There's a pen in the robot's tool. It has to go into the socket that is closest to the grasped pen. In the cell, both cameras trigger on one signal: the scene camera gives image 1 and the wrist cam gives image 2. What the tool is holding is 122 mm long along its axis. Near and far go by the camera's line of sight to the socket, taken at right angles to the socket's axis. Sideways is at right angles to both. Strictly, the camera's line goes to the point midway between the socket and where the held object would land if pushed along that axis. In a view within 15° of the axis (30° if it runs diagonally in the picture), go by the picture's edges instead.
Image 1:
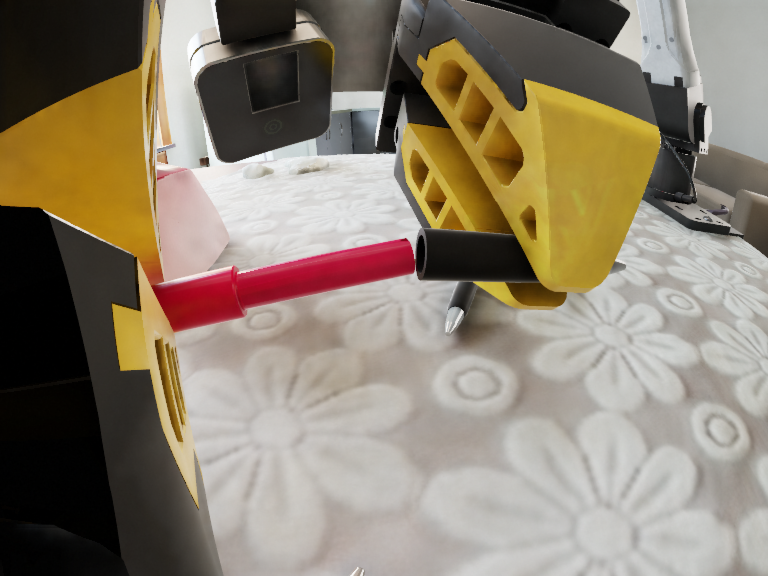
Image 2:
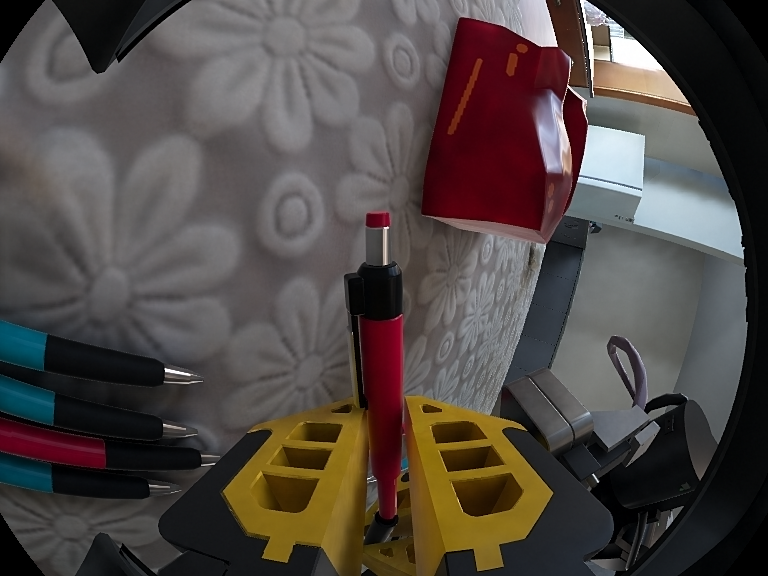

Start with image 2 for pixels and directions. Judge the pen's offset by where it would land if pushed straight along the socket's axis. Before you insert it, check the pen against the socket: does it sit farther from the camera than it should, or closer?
Farther
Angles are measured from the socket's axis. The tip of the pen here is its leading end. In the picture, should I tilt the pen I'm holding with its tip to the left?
Yes
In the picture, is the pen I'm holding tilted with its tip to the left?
No
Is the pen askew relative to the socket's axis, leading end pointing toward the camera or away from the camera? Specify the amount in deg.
Away, 5°
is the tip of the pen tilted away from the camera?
yes
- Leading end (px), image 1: (409, 256)
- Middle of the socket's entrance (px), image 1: (420, 254)
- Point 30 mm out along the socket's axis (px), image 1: (269, 250)
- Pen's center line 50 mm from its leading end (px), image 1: (174, 306)
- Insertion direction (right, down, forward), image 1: [0.99, 0.02, 0.13]
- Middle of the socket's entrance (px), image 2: (386, 517)
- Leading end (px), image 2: (387, 512)
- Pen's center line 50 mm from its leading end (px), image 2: (385, 444)
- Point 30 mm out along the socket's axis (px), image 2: (403, 484)
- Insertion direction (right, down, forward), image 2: [-0.20, 0.91, 0.35]
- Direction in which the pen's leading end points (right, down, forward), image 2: [0.03, 0.93, 0.36]
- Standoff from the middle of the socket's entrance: 1.9 mm
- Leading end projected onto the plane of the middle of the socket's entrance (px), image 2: (386, 514)
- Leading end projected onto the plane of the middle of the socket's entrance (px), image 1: (418, 256)
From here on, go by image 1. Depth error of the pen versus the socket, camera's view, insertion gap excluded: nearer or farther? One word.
farther
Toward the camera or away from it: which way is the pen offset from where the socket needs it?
Away
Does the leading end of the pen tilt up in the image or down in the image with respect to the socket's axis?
Up
